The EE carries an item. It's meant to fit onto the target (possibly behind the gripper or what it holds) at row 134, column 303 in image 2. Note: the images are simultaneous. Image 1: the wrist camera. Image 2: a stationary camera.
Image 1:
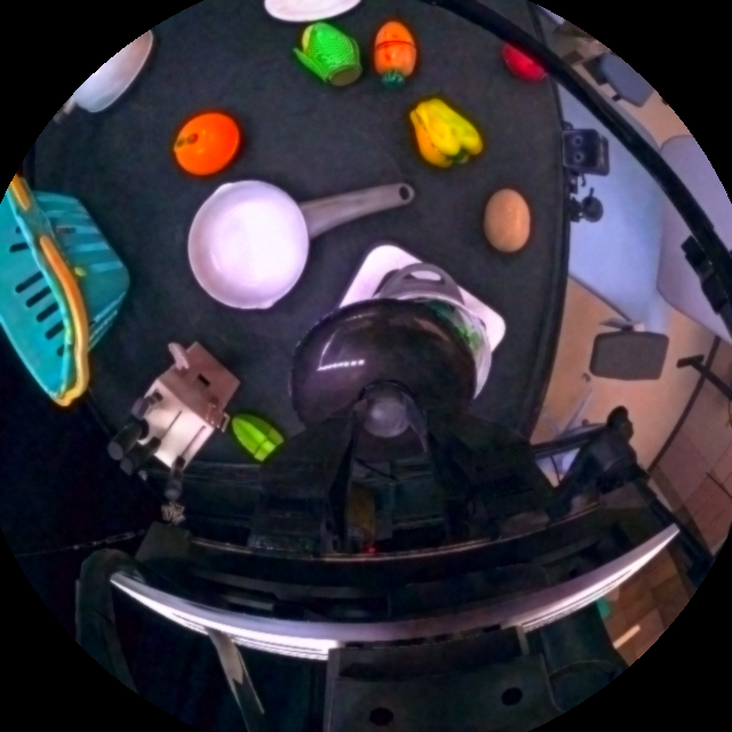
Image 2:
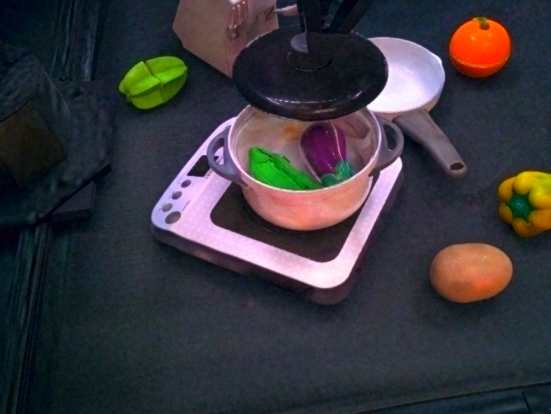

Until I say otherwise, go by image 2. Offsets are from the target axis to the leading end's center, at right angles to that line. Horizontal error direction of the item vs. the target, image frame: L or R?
R

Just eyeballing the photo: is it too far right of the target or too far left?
It's too far right.

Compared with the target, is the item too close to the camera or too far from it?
Too far

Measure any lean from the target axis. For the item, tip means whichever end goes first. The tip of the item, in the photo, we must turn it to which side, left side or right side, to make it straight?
right

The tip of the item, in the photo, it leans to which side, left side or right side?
left

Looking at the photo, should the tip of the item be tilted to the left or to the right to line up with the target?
To the right.
